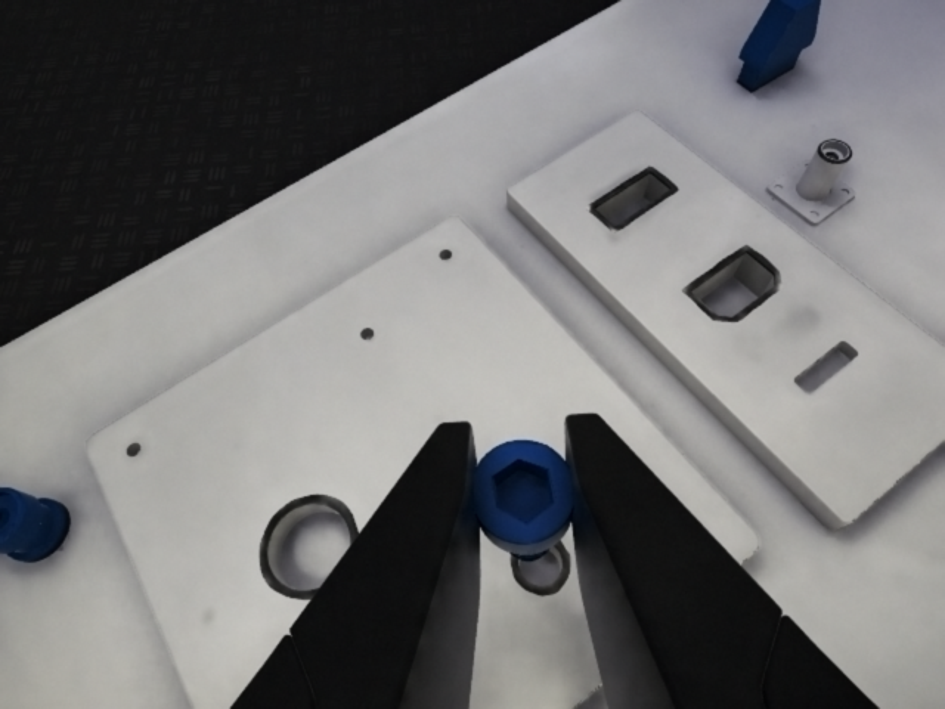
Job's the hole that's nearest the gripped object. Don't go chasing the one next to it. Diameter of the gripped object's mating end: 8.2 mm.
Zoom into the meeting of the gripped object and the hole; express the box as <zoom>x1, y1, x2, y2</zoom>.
<zoom>440, 460, 600, 620</zoom>
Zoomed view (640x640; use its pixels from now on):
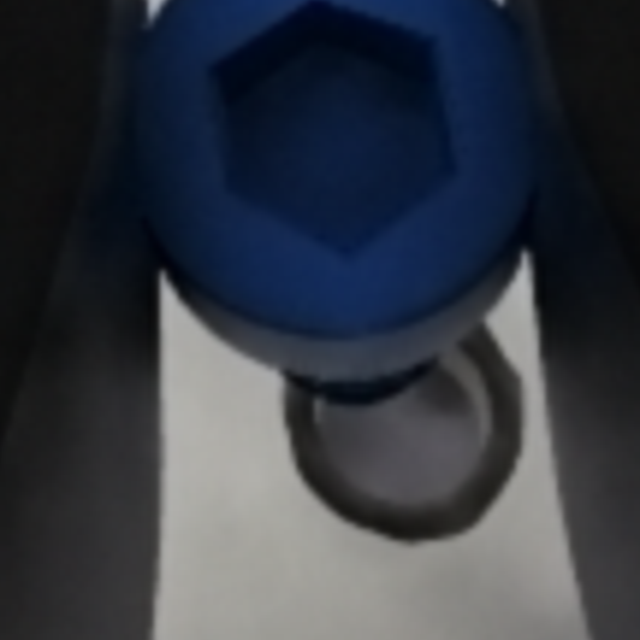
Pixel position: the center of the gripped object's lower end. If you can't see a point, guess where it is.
(349, 299)
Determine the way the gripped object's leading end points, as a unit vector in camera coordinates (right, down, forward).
[0.10, 0.46, 0.88]
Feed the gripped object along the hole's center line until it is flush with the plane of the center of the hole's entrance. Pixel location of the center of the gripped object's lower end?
(348, 414)
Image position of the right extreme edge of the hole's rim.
(491, 409)
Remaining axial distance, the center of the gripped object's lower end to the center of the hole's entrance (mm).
Hard to tell when looking along the axis: about 29 to 43 mm. A side view would help.
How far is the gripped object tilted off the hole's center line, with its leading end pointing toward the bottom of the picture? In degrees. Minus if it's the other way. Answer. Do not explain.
0
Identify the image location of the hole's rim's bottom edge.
(407, 504)
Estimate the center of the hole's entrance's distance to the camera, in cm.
13.3 cm
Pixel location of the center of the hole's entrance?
(402, 410)
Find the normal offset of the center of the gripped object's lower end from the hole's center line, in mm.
2.8 mm
